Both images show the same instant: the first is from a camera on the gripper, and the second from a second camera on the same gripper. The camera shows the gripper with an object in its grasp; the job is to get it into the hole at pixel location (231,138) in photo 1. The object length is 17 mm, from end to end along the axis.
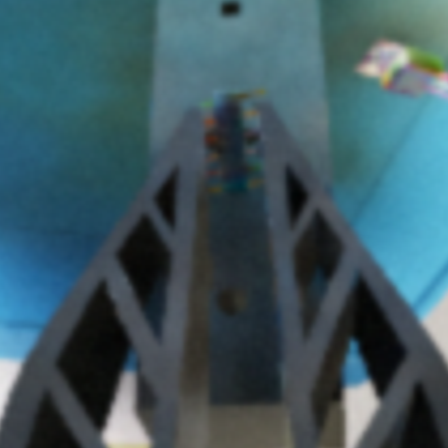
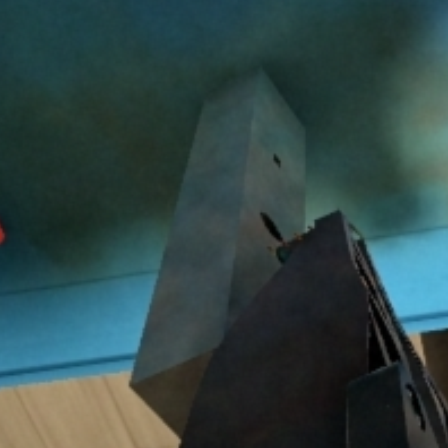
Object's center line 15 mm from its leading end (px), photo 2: (343, 228)
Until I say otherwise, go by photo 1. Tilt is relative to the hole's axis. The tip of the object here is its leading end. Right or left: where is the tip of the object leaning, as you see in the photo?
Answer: left
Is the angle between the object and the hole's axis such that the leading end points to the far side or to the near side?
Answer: Near side
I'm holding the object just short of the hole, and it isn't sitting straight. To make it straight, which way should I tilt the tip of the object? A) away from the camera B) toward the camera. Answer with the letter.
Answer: A
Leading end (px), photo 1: (239, 190)
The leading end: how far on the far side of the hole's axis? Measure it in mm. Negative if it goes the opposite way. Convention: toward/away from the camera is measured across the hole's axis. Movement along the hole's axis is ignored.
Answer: -9
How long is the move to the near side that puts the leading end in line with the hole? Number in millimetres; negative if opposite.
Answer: -9
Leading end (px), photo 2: (277, 261)
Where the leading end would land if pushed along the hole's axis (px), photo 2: (273, 263)
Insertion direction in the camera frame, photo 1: [0.18, 0.54, 0.82]
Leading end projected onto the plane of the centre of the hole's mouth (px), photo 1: (240, 193)
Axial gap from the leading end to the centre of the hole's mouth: 1 mm
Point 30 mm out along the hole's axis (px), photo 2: (399, 168)
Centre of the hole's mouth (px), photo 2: (272, 228)
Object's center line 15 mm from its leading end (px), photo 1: (233, 106)
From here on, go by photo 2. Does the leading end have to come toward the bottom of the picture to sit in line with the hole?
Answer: No
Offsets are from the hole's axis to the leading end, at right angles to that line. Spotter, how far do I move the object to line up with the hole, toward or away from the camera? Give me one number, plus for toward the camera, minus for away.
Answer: -7 mm
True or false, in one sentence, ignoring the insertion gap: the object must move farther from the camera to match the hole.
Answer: True, it must move farther from the camera.
